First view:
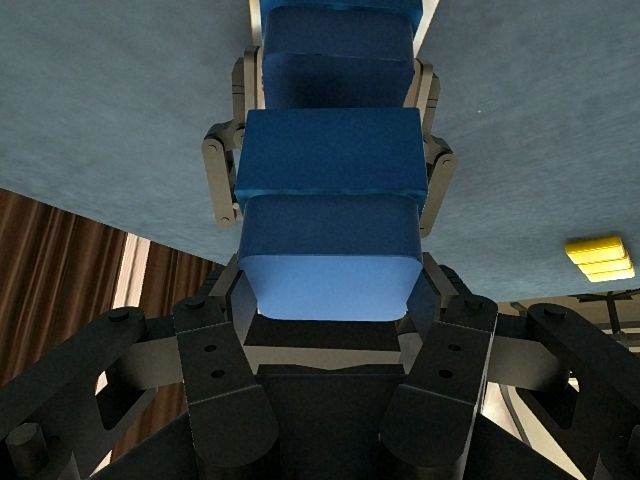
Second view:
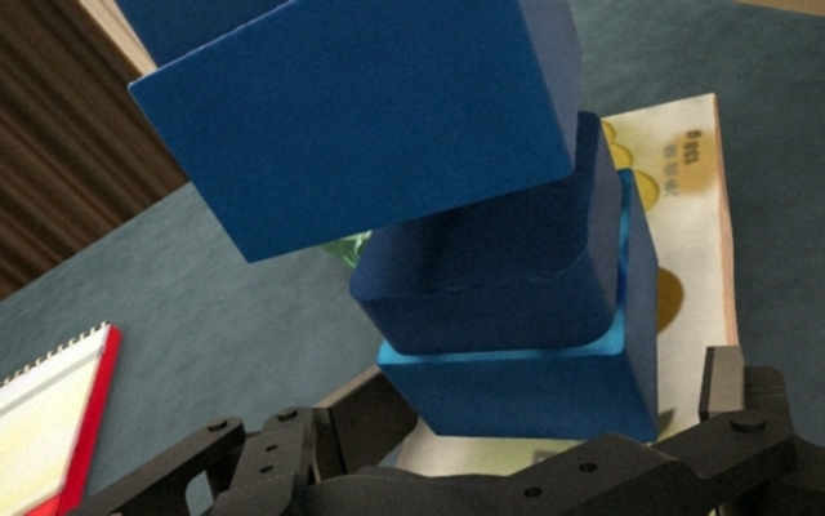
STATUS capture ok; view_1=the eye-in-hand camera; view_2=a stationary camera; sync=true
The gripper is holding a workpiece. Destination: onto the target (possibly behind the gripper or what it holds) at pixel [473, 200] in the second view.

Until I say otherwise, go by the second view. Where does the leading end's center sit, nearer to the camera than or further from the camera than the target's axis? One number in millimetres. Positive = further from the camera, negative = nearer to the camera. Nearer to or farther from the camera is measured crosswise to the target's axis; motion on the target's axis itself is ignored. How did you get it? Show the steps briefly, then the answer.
The second view: leading end at (429, 146), target at (473, 200)
The first view: leading end at (333, 165), target at (333, 107)
Let g be the gap along the axis, d the offset away from the second view's camera, and s the offset to the right in the second view
s ≈ -3.2 mm
In the second view it looks 14.6 mm out along the axis: 0.84 g + 0.55 d + 0.01 s = 14.6
In the first view it looks 23.7 mm out along the axis: 0.79 g - 0.56 d - 0.26 s = 23.7
Solving: g = 23.0 mm, d = -8.5 mm
Answer: -8.5
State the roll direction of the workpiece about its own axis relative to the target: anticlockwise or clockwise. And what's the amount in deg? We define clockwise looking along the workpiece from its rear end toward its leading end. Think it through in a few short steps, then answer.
Across its leading end, its midline runs from (309, 185) to (579, 96)
Matched to the target, that would run from (316, 178) to (578, 103)
So it's rolled about 6° anticlockwise
Answer: 6° anticlockwise
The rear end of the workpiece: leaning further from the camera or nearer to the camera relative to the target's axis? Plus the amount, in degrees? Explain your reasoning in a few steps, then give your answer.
If it were straight, the workpiece would be seen about 64° from end-on
It's seen about 72° from end-on
Its rear end leans 72 - 64 = 8° further from the camera, so its leading end points nearer to the camera
Answer: 8° further
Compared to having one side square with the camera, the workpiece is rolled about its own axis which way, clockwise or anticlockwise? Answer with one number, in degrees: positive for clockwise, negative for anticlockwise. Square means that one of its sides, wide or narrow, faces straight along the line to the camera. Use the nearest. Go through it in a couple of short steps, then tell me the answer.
Across its leading end, its midline runs from (309, 185) to (579, 96)
Square to the camera, that would run from (297, 209) to (569, 79)
So it's rolled about 22° clockwise
Answer: 22
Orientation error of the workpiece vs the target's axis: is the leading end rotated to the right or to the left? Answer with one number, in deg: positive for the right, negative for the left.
-4
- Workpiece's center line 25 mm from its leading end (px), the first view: (332, 213)
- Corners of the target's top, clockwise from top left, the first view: (258, 50), (421, 61), (387, 149), (267, 142)
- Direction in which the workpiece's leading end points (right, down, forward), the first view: [0.03, -0.87, 0.50]
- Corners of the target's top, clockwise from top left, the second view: (405, 155), (603, 102), (585, 274), (336, 303)
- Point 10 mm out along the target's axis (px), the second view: (457, 168)
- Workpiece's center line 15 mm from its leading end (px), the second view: (399, 80)
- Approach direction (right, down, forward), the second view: [0.45, 0.69, 0.57]
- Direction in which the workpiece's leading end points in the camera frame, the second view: [0.41, 0.79, 0.45]
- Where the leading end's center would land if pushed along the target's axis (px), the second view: (471, 223)
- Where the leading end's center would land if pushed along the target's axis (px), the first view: (334, 120)
